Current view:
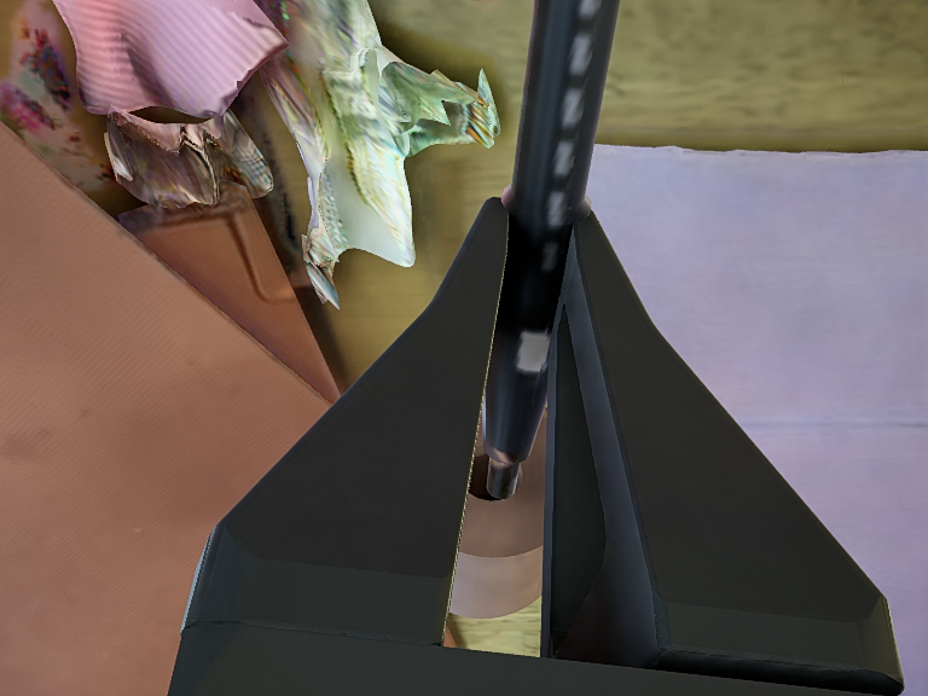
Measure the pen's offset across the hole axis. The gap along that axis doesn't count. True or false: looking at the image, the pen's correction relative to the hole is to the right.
False
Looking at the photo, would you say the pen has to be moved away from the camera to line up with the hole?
Yes
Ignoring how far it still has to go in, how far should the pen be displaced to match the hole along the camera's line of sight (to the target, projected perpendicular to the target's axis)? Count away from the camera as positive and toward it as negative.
+6 mm
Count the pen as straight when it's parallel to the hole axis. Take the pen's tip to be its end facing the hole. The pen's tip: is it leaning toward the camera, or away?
toward
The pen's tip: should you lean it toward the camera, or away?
away
